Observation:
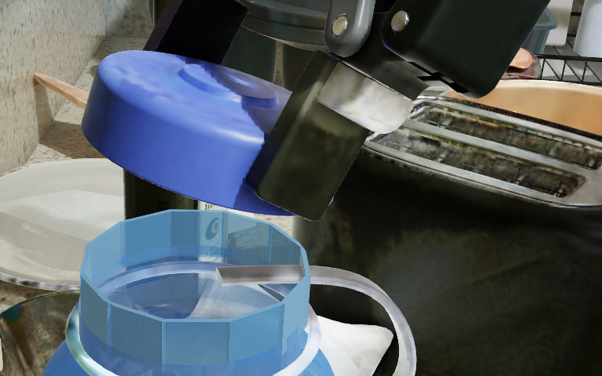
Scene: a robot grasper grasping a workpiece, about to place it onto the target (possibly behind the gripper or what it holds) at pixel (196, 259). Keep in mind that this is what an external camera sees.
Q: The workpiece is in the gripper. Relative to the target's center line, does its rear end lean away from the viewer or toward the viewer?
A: away

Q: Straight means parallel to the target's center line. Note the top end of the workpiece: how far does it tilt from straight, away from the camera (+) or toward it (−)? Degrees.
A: 6°
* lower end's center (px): [209, 161]

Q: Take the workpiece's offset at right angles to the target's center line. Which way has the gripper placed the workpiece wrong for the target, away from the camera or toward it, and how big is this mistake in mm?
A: Toward the camera, 3 mm.

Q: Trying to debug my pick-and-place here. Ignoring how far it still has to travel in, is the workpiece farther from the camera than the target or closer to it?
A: Closer

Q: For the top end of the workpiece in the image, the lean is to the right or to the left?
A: right

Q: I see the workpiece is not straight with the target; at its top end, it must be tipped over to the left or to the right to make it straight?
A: It must be tipped to the left.
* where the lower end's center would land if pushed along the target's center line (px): [207, 264]
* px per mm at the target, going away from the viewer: 1.7
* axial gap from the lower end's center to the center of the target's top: 3.3 cm

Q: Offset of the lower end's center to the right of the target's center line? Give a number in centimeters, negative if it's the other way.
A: 0.3

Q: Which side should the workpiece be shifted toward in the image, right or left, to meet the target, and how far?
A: Left, 3 mm
